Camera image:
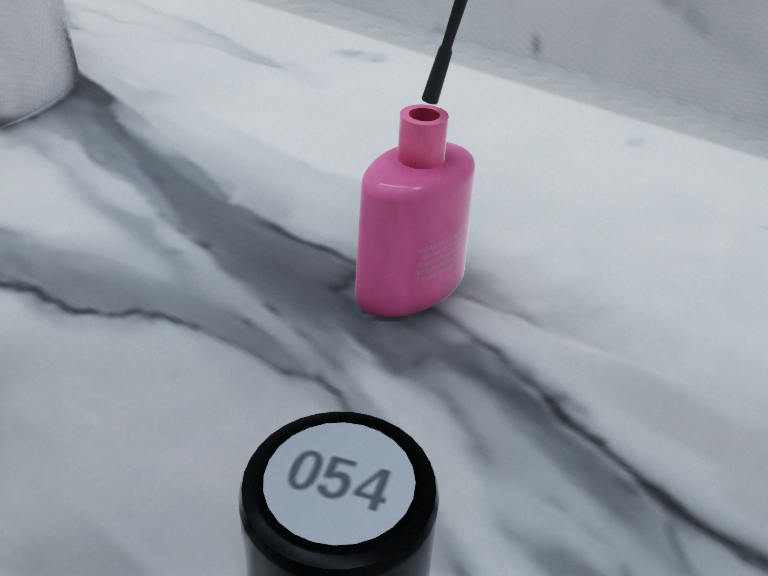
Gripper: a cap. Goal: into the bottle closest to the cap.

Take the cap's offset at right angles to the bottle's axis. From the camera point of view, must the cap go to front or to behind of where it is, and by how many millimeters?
To front, 1 mm

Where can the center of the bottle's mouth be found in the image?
(424, 114)

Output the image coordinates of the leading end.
(429, 100)

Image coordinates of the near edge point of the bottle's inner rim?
(423, 121)

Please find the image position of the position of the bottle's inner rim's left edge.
(408, 113)

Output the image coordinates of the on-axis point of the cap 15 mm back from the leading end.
(449, 36)

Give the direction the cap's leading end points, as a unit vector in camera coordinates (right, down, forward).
[-0.25, 0.76, 0.60]

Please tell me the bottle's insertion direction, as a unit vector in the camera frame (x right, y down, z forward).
[-0.04, 0.80, 0.60]

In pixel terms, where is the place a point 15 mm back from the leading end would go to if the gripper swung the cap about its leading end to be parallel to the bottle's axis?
(435, 34)

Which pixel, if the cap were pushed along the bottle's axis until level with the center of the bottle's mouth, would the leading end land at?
(428, 112)

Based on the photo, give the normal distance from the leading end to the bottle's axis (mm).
2 mm
